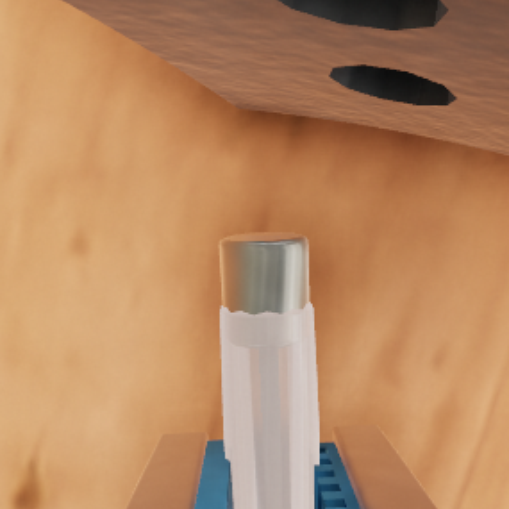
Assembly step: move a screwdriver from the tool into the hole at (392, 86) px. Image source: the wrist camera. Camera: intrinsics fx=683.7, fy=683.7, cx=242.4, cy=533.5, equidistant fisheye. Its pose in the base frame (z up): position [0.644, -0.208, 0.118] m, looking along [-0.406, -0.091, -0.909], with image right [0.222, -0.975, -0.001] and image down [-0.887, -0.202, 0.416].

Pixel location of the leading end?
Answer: (263, 236)
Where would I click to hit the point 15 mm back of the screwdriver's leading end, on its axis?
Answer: (269, 374)
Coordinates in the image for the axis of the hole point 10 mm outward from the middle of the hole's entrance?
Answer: (375, 176)
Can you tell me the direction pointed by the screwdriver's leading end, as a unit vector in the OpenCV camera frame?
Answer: [-0.05, -0.85, -0.52]
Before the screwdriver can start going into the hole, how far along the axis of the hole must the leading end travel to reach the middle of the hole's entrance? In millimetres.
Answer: 18.5 mm
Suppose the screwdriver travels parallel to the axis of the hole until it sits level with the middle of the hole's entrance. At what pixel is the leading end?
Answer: (295, 64)
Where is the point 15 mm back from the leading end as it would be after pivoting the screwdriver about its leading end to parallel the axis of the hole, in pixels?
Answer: (237, 377)
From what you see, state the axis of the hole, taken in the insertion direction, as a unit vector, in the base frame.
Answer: [1.00, 0.05, 0.00]
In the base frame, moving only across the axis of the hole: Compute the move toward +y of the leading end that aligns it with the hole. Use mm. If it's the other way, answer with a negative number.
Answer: -10.0
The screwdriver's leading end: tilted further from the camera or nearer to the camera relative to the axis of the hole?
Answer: nearer
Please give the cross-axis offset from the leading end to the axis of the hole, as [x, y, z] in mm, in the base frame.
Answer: [0.5, -10.0, -0.1]
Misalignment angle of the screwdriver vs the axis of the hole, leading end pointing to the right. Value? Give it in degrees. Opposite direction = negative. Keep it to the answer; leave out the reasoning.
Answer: -12
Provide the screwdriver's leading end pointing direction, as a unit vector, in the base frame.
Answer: [0.95, 0.27, 0.12]
